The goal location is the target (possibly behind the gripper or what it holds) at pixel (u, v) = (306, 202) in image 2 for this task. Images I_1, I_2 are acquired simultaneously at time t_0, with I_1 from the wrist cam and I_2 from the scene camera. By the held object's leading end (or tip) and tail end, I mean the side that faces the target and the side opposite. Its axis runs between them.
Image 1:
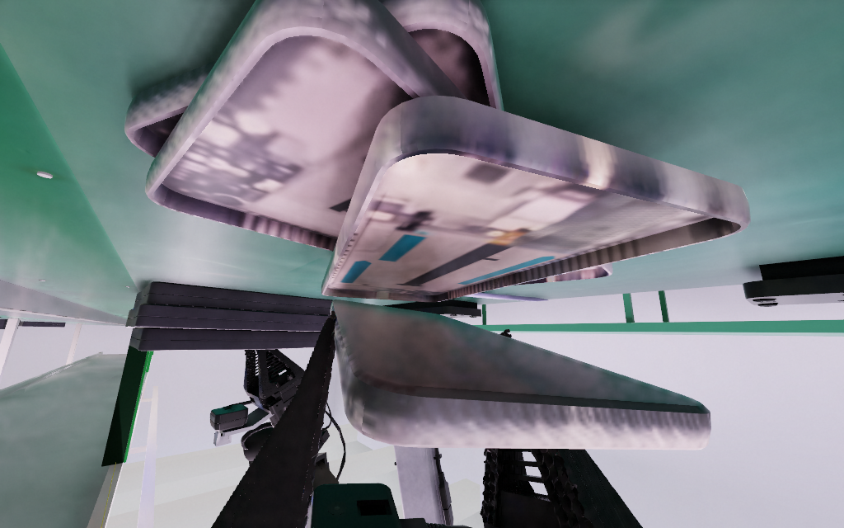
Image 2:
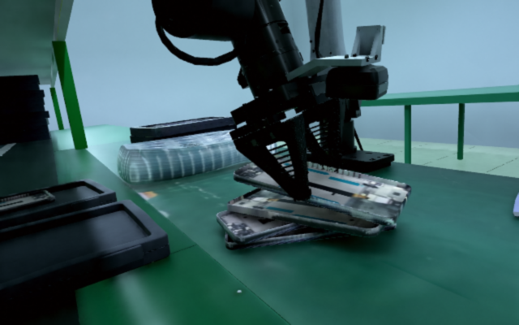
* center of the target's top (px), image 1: (429, 279)
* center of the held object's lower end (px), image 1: (427, 325)
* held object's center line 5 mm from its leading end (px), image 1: (425, 336)
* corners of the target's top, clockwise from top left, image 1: (390, 126), (777, 226), (435, 302), (319, 296)
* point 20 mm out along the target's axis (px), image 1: (429, 330)
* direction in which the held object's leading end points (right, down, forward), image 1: [0.16, -0.98, 0.09]
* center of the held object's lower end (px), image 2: (316, 186)
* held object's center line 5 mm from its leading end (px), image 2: (317, 181)
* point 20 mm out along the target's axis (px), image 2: (304, 183)
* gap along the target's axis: 18 mm
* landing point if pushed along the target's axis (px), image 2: (318, 202)
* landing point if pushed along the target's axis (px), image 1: (428, 284)
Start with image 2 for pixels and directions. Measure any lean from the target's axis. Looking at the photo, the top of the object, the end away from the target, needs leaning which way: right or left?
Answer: left
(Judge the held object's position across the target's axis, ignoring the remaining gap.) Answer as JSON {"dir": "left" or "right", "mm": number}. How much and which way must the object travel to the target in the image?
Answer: {"dir": "left", "mm": 12}
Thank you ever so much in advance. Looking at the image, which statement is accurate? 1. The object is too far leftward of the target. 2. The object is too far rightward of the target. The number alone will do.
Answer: 2
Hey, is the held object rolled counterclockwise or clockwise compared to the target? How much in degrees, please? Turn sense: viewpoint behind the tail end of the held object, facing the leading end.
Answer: 2.1° counterclockwise
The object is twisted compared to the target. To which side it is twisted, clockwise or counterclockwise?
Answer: Counterclockwise
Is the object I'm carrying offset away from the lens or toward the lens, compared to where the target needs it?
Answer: It's offset toward the lens.
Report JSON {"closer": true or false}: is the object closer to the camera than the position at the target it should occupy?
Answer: {"closer": true}
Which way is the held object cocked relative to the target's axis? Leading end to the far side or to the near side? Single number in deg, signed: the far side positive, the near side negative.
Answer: 9.3
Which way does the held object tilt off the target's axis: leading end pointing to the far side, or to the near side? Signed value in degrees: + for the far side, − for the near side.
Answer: 9.3
